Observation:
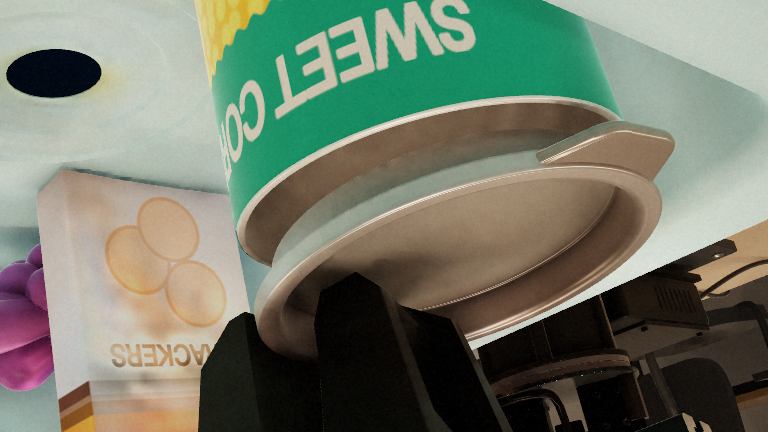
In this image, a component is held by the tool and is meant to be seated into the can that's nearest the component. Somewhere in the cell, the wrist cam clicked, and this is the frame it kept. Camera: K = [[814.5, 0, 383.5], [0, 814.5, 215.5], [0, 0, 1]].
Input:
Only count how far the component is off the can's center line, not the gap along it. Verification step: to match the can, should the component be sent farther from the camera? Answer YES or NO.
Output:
NO

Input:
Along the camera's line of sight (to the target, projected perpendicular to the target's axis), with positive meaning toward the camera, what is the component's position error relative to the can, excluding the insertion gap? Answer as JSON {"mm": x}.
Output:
{"mm": -3.5}

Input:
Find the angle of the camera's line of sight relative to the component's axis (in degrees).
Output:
66°

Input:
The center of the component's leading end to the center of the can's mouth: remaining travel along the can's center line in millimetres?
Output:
3.7 mm

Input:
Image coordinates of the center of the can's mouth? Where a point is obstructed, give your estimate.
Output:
[434, 204]

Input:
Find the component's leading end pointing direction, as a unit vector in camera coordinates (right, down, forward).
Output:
[-0.27, -0.86, 0.44]

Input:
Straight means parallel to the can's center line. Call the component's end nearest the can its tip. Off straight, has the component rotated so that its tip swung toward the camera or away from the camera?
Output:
Away from the camera

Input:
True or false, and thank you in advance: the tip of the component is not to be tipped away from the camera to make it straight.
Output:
True

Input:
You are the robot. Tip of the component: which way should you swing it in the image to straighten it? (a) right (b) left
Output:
a

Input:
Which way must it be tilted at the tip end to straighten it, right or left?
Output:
right

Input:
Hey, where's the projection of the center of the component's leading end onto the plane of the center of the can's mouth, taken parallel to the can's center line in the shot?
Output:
[438, 211]

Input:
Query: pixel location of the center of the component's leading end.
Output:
[444, 232]
